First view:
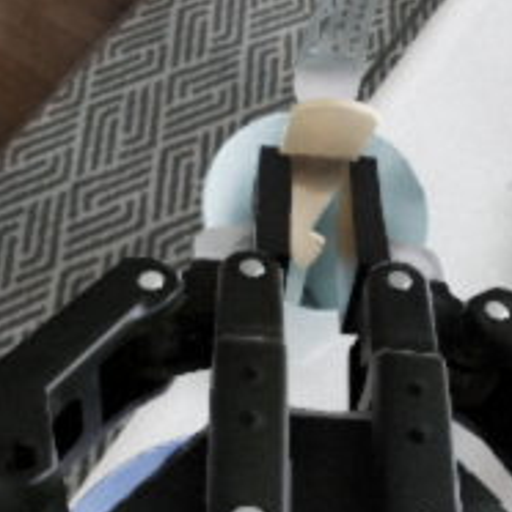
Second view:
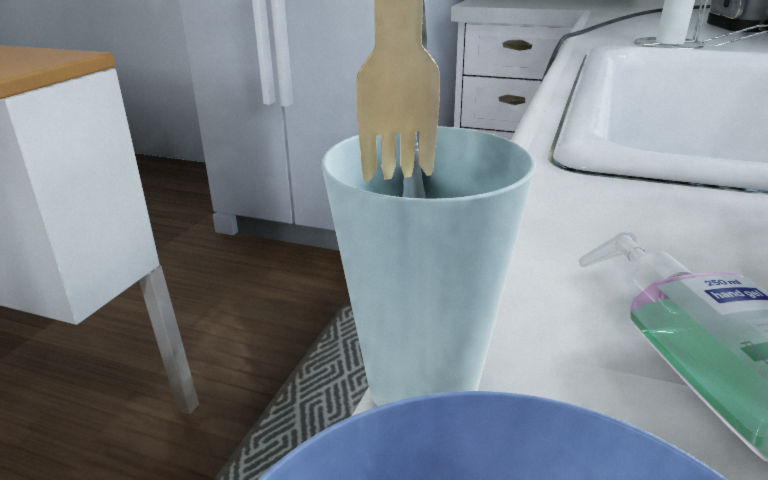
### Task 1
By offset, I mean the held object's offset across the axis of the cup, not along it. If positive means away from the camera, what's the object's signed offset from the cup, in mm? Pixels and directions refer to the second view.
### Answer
-30.2 mm

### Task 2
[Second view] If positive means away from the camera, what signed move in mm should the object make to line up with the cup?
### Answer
+30.2 mm

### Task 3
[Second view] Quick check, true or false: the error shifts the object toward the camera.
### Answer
True

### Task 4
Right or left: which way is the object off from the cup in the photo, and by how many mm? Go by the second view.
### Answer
Left, 11.7 mm

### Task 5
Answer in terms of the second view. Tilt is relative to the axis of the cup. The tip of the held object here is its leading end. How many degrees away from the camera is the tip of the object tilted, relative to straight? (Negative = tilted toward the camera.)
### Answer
14.0°
